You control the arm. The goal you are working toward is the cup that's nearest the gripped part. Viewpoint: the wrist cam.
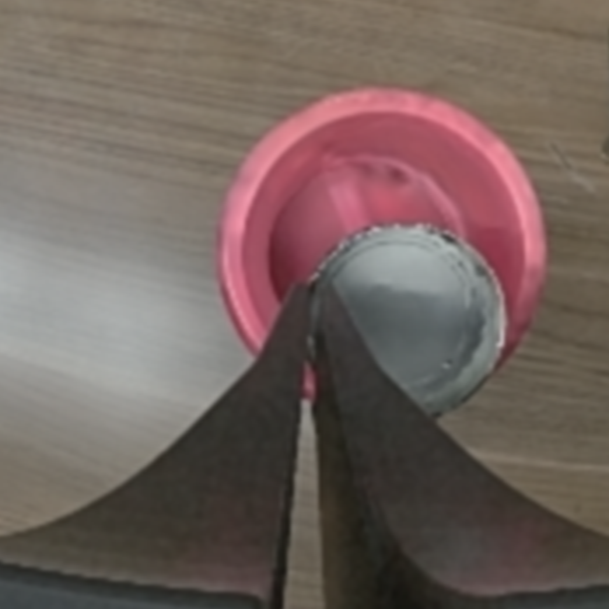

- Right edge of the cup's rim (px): (525, 249)
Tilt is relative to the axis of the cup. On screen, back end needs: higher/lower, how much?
Higher, 6.4°
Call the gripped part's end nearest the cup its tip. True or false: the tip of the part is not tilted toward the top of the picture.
False
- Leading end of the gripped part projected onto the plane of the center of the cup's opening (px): (390, 312)
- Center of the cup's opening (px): (387, 251)
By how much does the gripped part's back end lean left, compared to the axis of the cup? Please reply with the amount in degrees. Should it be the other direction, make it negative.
+1.3
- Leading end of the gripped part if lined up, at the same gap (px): (391, 250)
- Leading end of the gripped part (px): (395, 314)
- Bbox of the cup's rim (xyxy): [243, 111, 524, 392]
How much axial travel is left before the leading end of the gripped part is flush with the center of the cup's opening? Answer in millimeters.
Can't tell exactly from nearly end-on: about 4 to 22 mm. A side view would settle it.
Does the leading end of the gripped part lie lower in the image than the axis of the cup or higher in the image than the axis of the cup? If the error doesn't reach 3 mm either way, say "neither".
Lower
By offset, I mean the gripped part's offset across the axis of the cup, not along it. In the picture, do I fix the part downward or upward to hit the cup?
Fix it upward in the picture.
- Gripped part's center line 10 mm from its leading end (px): (402, 321)
